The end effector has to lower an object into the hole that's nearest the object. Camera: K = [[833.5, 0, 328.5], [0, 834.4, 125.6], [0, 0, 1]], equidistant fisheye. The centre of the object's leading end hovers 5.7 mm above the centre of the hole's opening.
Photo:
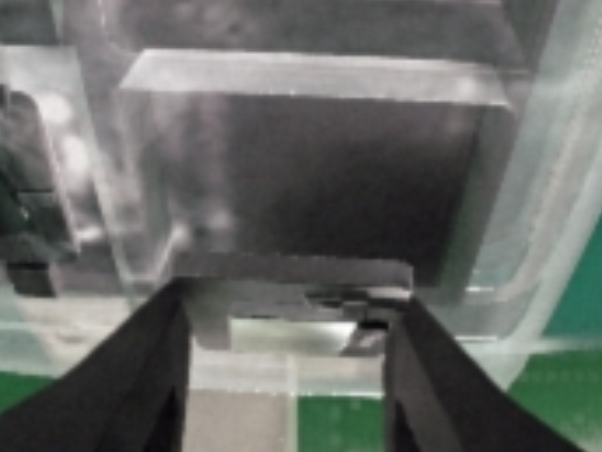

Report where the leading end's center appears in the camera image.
(290, 301)
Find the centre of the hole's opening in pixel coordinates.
(310, 260)
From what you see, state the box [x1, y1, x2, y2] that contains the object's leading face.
[168, 248, 414, 339]
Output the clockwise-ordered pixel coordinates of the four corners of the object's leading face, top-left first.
(168, 248), (414, 260), (381, 339), (199, 330)
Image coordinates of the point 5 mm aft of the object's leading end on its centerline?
(289, 336)
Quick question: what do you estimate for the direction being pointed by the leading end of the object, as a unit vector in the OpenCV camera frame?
[0.03, -0.88, 0.48]
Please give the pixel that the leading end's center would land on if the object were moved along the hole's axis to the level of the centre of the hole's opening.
(292, 267)
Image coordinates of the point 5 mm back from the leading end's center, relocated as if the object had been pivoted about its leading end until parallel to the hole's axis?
(289, 333)
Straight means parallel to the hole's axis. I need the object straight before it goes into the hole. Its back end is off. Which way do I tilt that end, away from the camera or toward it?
Toward the camera.
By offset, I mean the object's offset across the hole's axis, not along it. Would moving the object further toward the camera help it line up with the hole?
Yes
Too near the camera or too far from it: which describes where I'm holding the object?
Too far from it.
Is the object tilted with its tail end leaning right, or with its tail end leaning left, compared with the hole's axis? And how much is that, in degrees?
left, 1°
